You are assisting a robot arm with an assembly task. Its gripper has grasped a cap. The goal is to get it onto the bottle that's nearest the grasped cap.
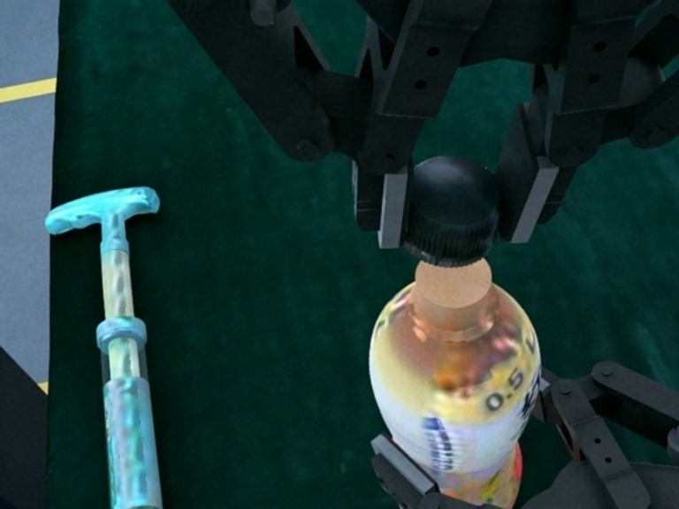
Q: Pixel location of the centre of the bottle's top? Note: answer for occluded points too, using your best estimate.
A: (453, 276)
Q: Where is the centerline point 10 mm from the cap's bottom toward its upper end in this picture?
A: (450, 205)
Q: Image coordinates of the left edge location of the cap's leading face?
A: (396, 224)
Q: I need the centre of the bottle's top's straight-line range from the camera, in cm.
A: 25.8 cm
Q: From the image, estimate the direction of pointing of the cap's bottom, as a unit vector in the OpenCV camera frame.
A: [-0.01, 0.61, 0.79]
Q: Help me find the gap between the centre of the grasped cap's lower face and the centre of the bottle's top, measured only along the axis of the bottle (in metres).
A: 0.0274 m
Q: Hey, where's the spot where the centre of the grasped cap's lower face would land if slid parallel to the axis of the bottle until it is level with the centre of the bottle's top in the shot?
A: (447, 279)
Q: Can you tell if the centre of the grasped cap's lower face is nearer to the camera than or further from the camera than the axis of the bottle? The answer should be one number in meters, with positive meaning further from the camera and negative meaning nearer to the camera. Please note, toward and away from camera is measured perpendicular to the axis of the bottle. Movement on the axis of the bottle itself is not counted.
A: -0.0014
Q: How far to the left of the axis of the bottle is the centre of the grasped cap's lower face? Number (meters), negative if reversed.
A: 0.0019
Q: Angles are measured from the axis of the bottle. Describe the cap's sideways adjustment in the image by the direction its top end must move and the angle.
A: Left, 7°
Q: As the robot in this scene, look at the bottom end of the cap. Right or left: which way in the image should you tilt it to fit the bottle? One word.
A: right
